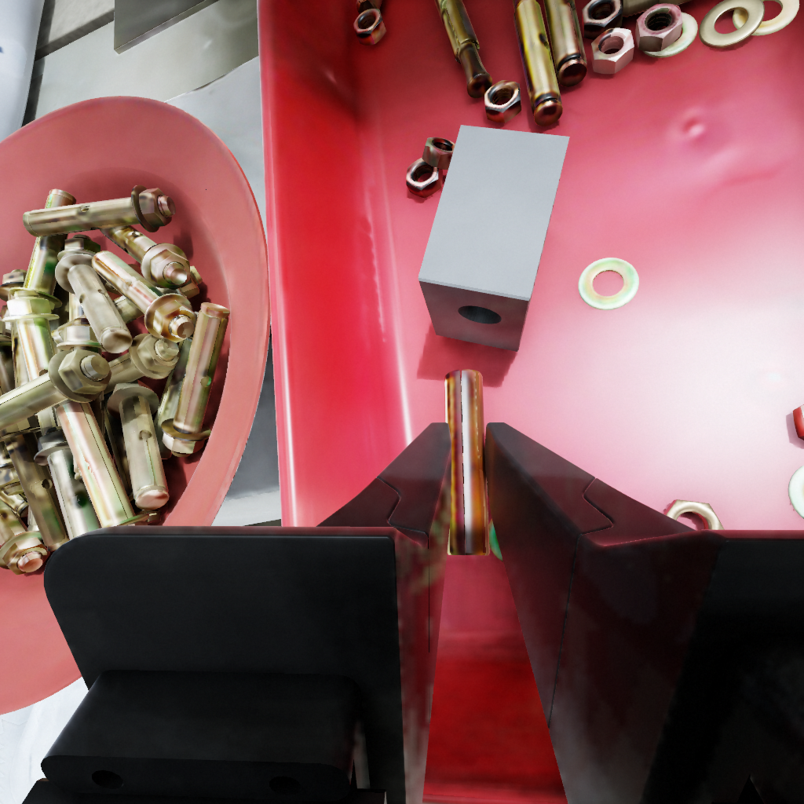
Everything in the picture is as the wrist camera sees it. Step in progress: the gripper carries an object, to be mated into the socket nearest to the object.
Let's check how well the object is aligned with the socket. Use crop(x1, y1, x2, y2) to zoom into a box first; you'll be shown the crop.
crop(250, 160, 570, 480)
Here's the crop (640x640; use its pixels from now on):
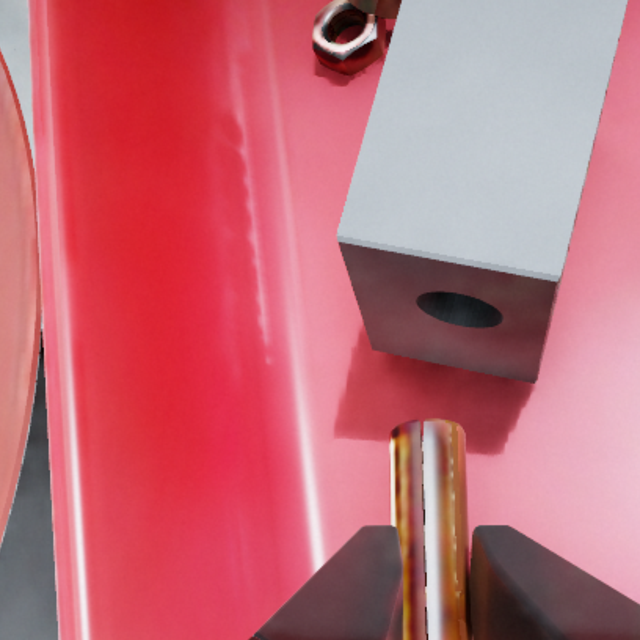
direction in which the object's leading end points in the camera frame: [0.01, -0.95, 0.30]
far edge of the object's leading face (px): [424, 444]
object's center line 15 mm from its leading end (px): [429, 549]
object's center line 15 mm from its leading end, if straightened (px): [396, 547]
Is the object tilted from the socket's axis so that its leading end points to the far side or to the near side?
far side
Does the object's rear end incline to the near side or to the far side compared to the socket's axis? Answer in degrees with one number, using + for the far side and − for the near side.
-9
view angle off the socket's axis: 70°
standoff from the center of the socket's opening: 17.1 mm
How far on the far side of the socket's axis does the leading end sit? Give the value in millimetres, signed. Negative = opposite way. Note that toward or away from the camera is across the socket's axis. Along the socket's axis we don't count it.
-2.4
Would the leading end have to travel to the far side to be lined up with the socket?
yes
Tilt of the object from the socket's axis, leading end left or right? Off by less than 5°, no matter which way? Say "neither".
left
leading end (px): [426, 431]
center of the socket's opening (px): [459, 310]
